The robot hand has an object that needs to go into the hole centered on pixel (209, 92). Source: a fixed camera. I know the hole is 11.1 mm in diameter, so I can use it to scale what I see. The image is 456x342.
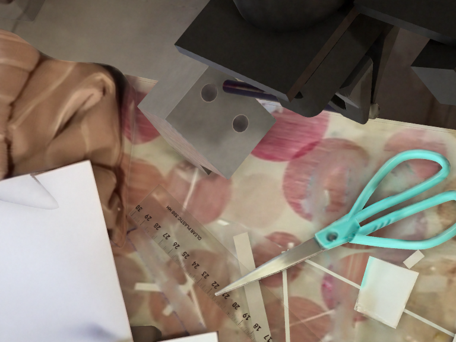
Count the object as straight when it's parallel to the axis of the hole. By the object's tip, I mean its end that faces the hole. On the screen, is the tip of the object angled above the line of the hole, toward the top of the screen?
No

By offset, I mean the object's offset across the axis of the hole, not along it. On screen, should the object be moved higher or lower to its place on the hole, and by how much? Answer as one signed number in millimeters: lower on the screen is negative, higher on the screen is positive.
-7.8 mm

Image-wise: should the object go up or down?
Down

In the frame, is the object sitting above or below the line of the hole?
Above

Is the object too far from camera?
Yes

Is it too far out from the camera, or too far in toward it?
Too far out from the camera, 7.7 mm.

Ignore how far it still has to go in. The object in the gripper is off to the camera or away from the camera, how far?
Away from the camera, 7.7 mm.

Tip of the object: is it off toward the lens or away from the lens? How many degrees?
Toward the lens, 3°

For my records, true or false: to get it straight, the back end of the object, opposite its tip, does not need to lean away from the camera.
True

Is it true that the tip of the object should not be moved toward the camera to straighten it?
Yes
